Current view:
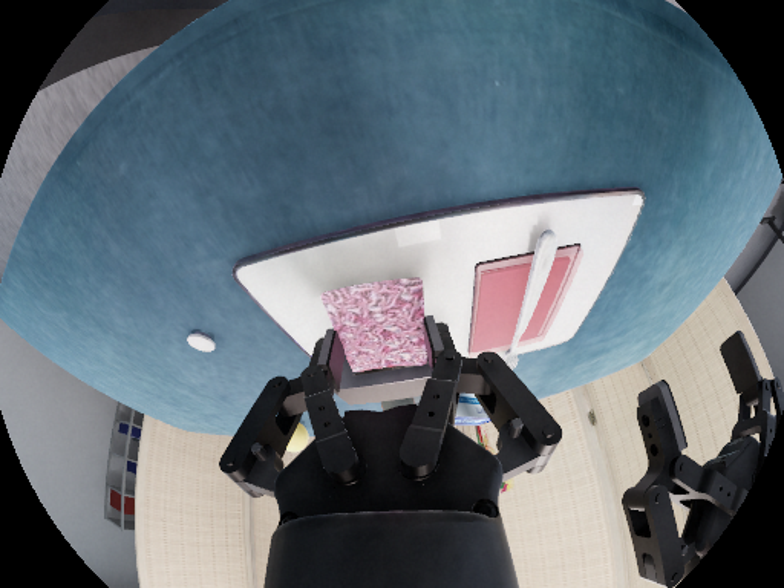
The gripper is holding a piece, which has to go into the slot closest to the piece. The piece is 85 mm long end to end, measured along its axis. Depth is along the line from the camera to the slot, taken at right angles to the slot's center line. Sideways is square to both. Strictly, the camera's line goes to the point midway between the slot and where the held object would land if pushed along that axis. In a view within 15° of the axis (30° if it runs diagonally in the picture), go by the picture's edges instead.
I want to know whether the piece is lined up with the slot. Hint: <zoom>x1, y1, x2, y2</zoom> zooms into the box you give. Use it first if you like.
<zoom>300, 260, 460, 420</zoom>
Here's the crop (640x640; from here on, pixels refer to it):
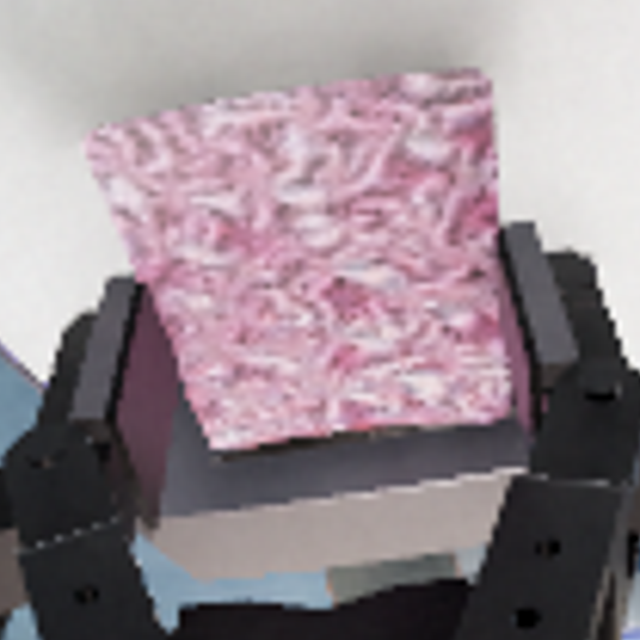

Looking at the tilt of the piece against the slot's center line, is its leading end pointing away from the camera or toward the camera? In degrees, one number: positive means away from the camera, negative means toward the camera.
-5

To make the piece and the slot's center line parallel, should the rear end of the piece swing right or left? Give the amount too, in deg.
8° left

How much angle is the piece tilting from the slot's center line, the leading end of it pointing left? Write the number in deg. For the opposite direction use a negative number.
8

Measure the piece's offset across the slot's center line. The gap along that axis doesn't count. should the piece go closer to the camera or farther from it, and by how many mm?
farther from the camera, 5.0 mm

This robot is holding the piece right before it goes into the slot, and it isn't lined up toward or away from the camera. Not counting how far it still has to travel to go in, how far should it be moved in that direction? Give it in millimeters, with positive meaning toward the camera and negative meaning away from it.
-5.0 mm

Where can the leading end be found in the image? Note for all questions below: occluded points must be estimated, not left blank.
(360, 432)

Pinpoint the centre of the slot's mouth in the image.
(360, 430)

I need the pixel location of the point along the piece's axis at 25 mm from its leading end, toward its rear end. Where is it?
(342, 357)

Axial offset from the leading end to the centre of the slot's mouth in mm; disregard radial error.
Hard to tell at this size: roughly 0 to 22 mm. A closer look would help.

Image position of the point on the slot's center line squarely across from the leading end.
(349, 410)

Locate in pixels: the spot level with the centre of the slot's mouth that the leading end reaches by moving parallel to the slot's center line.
(370, 451)

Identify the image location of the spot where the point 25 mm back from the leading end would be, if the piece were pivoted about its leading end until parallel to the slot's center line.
(329, 377)
